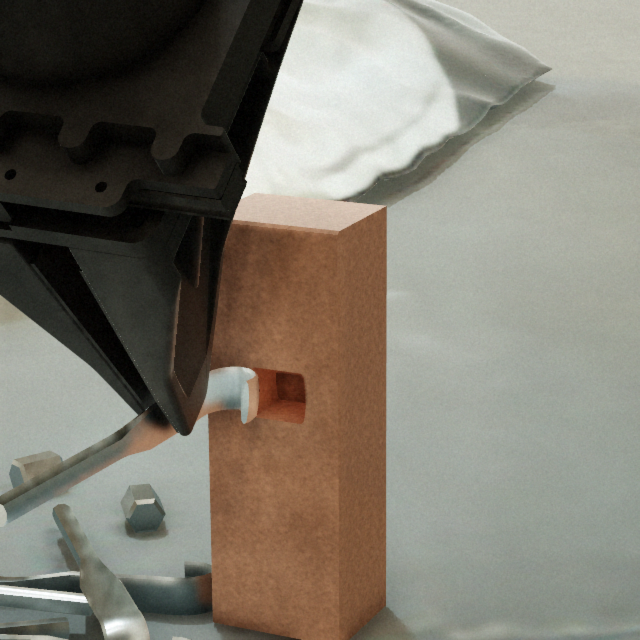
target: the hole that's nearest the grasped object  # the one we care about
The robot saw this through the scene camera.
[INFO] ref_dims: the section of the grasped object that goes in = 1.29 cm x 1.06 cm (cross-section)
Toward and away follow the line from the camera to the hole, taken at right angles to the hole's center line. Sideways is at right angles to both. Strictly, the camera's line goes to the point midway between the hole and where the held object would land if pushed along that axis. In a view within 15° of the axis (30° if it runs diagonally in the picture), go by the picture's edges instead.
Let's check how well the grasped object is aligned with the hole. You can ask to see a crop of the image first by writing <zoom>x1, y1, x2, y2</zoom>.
<zoom>180, 270, 390, 480</zoom>
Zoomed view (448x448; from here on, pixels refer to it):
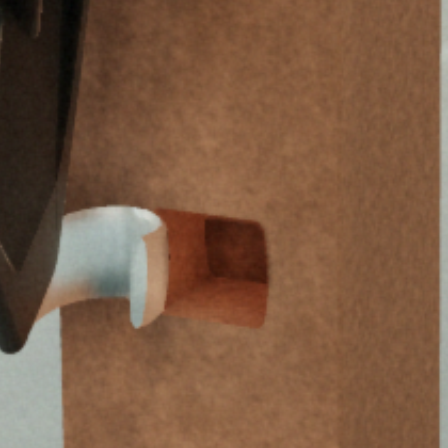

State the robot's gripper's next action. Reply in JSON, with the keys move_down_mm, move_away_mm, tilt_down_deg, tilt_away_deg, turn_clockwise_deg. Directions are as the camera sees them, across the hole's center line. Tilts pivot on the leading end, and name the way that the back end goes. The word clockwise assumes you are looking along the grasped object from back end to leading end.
{"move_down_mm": 5.5, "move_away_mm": -4.9, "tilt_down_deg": 1, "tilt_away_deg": 1, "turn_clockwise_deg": -3}
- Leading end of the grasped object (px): [140, 251]
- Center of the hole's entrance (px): [207, 268]
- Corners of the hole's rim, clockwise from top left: [147, 205], [267, 222], [268, 330], [148, 312]
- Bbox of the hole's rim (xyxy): [147, 205, 268, 330]
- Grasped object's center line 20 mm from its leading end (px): [55, 300]
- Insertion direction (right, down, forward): [0.43, -0.26, 0.87]
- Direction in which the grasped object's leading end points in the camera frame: [0.43, -0.23, 0.87]
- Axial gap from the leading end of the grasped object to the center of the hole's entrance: 2.1 mm
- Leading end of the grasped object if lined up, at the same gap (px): [199, 273]
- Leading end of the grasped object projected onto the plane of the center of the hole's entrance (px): [149, 246]
